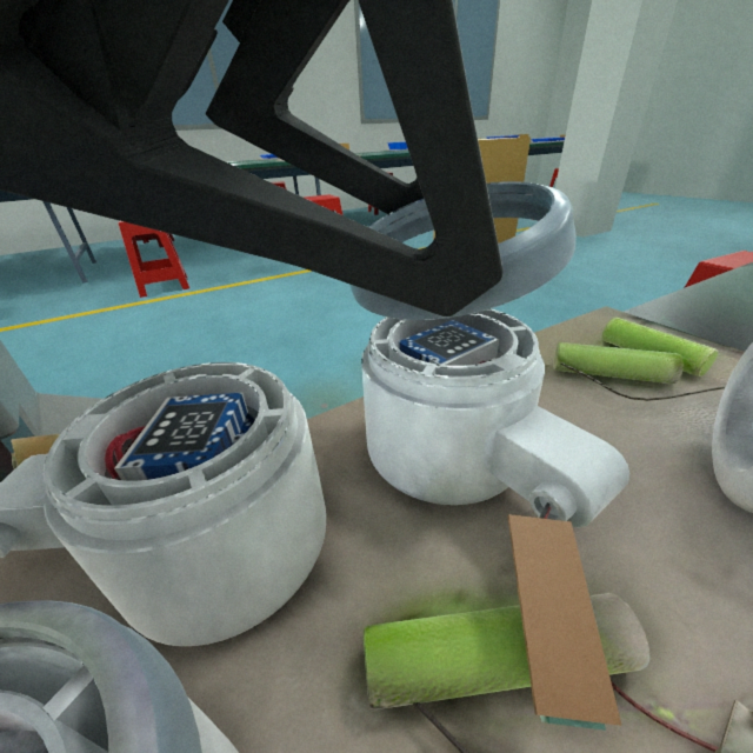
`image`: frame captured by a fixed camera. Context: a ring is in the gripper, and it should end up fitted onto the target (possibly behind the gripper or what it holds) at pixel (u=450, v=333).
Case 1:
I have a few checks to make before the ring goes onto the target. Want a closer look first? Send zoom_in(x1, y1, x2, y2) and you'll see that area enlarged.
zoom_in(230, 120, 630, 520)
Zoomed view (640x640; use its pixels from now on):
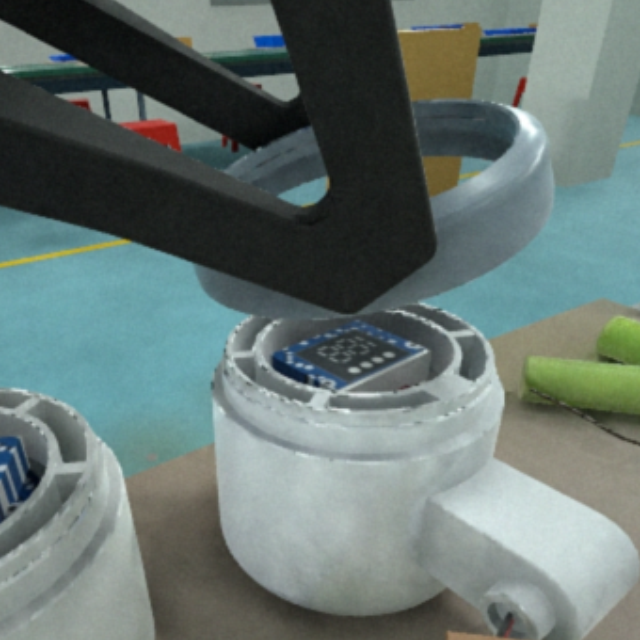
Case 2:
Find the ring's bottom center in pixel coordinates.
[359, 224]
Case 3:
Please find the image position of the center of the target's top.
[354, 341]
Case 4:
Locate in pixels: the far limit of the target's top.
[357, 292]
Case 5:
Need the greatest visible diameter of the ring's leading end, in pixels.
363
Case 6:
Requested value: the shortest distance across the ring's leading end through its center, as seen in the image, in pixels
149
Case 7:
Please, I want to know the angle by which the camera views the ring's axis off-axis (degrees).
66
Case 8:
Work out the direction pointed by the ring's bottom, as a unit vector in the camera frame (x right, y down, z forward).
[0.28, 0.74, 0.61]
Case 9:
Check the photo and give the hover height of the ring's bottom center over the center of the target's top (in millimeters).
23.1
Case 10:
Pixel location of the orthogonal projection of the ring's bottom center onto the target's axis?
[362, 223]
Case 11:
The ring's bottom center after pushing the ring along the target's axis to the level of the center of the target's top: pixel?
[351, 342]
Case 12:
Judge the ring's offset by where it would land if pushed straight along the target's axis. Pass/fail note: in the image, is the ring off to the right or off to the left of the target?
Off to the left
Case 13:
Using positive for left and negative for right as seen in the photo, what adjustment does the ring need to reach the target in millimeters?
-0.6 mm
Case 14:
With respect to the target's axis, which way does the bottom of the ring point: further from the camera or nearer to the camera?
further
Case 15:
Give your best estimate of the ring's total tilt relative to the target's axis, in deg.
15
